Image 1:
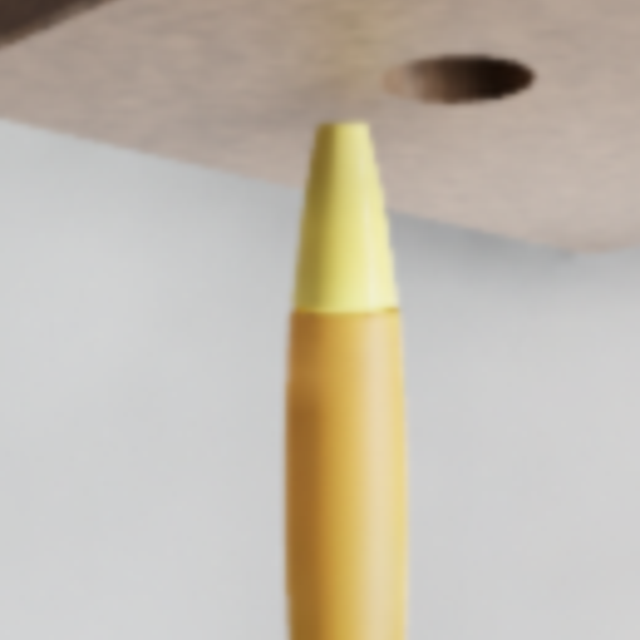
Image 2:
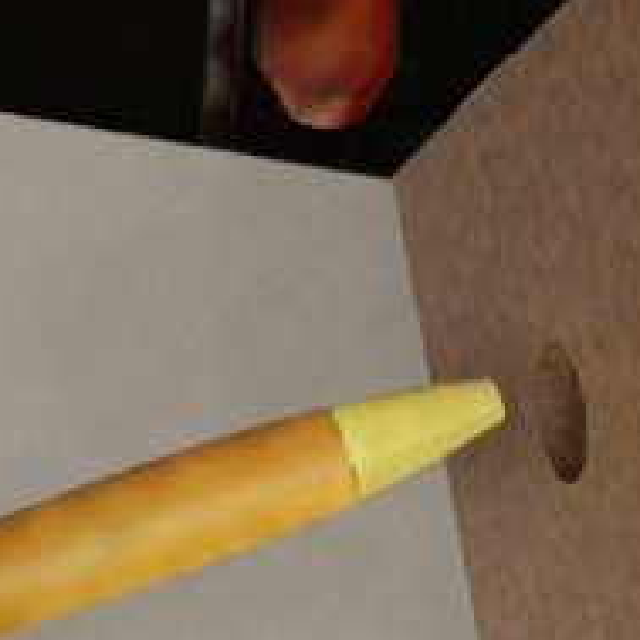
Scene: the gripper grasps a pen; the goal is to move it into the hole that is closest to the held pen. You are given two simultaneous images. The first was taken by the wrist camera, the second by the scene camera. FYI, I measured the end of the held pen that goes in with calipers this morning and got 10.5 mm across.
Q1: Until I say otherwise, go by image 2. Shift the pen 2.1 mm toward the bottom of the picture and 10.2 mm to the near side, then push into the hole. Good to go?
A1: Not yet. Swing the pen's tail end 11.6° toward the top of the picture and 8.1° to the near side, pivoting on its leading end. Then make that move, and guide it straight in.
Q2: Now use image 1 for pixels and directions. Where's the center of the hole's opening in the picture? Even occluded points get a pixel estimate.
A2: (456, 80)
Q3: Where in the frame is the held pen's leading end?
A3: (342, 123)
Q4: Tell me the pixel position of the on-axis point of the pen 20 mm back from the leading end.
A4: (344, 360)
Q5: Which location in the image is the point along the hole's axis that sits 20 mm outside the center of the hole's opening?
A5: (463, 324)
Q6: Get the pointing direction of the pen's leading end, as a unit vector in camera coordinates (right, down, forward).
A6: [-0.01, -1.00, 0.05]
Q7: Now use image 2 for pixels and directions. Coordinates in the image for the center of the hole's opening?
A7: (560, 412)
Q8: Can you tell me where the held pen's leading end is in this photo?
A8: (497, 397)
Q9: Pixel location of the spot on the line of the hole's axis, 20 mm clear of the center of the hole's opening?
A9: (347, 443)
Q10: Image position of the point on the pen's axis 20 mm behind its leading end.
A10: (294, 470)
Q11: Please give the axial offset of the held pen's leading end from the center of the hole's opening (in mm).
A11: 2.3
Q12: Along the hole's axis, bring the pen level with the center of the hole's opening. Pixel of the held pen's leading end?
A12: (520, 394)
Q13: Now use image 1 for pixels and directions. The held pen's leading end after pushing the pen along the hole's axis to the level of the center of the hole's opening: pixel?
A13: (341, 96)
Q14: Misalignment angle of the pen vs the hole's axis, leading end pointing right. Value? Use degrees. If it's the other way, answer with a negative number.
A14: 0.2
